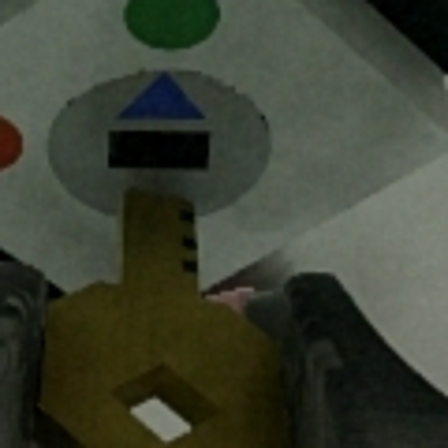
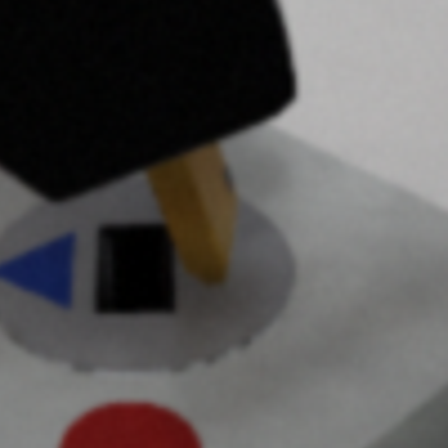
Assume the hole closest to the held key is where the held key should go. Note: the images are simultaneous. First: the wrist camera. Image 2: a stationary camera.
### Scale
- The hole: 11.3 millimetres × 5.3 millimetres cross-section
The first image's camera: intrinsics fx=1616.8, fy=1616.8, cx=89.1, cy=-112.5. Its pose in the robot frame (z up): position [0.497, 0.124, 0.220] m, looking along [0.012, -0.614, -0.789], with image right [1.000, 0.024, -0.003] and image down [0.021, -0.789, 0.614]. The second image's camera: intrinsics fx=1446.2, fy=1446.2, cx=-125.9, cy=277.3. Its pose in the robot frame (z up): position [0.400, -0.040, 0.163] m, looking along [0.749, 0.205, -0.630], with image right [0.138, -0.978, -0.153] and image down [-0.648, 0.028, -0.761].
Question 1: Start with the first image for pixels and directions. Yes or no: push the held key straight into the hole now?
No. Tilt the held key's rear end 15.6 degrees away from the camera, pivoting on its leading end. Roll it 9.2 degrees counterclockwise, as seen from its rear end. Move the held key 1 mm right and 8 mm towards the camera. Then slide it straight in.
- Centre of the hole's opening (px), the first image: (159, 150)
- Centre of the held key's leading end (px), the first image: (155, 197)
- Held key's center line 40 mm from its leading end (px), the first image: (160, 394)
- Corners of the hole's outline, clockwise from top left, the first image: (114, 133), (205, 135), (202, 166), (113, 165)
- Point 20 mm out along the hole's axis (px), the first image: (164, 270)
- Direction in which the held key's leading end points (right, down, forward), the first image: [0.02, -0.38, 0.92]
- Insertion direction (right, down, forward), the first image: [0.00, -0.61, 0.79]
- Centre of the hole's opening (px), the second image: (134, 267)
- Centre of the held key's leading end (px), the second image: (221, 256)
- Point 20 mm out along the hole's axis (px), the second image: (125, 94)
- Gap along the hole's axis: 1 mm
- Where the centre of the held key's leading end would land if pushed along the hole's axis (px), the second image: (221, 265)
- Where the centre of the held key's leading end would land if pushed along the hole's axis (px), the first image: (155, 191)
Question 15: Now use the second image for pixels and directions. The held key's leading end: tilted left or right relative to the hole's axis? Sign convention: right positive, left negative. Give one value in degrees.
15.5
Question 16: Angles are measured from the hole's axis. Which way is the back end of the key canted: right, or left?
It's canted left.
